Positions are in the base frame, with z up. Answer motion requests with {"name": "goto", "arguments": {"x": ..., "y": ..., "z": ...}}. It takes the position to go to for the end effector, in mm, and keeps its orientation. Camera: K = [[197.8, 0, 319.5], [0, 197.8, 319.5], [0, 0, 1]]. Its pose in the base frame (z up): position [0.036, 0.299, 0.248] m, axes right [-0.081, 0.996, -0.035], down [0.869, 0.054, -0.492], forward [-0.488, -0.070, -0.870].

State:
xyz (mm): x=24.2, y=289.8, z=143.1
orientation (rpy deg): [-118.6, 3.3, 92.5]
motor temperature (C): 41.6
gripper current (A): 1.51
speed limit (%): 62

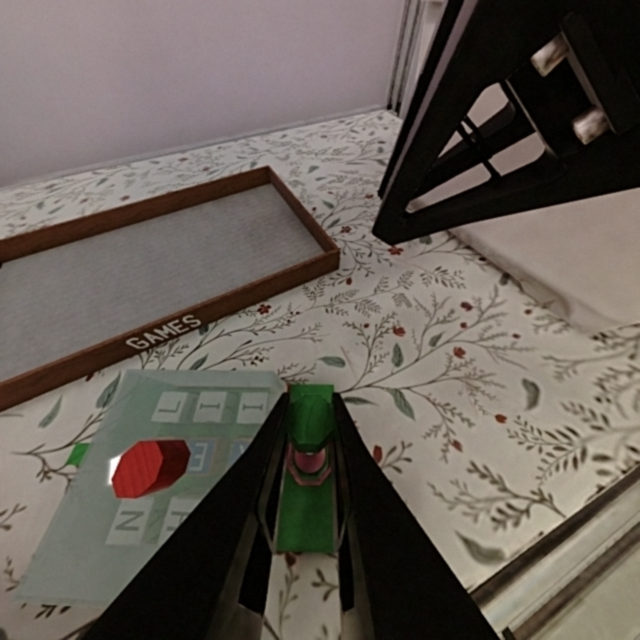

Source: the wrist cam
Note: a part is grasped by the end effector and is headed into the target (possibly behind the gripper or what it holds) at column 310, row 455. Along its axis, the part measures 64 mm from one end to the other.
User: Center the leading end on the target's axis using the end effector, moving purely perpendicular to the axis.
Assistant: {"name": "goto", "arguments": {"x": 22.3, "y": 289.2, "z": 143.1}}
